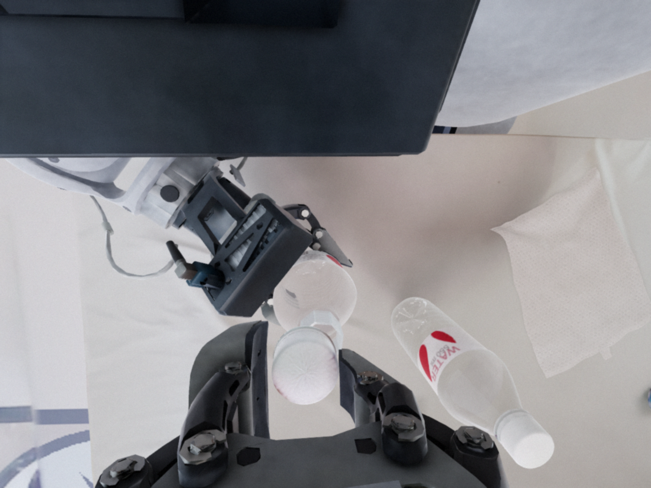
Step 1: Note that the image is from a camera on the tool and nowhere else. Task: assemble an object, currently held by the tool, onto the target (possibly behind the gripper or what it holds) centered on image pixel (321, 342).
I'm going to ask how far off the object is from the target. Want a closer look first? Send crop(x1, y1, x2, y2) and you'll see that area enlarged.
crop(230, 290, 350, 410)
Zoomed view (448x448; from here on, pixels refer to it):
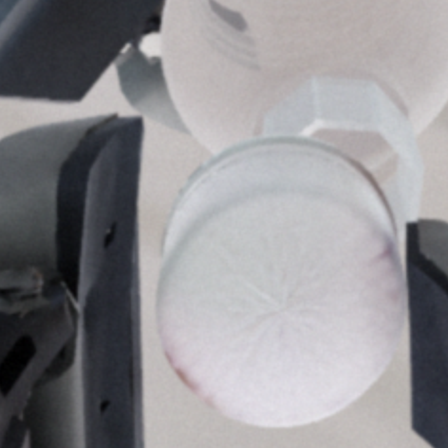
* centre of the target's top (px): (341, 196)
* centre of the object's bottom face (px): (280, 248)
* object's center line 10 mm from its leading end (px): (281, 280)
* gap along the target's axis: 16.7 mm
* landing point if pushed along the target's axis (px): (279, 189)
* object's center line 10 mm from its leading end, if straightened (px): (281, 290)
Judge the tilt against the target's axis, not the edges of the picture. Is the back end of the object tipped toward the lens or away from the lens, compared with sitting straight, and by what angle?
Toward the lens, 8°
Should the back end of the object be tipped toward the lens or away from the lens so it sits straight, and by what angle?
Away from the lens, 8°
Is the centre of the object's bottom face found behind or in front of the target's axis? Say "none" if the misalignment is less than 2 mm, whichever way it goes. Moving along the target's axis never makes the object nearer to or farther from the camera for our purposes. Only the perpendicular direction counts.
in front
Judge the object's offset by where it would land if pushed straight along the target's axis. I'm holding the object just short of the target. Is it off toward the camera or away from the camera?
It's off toward the camera.
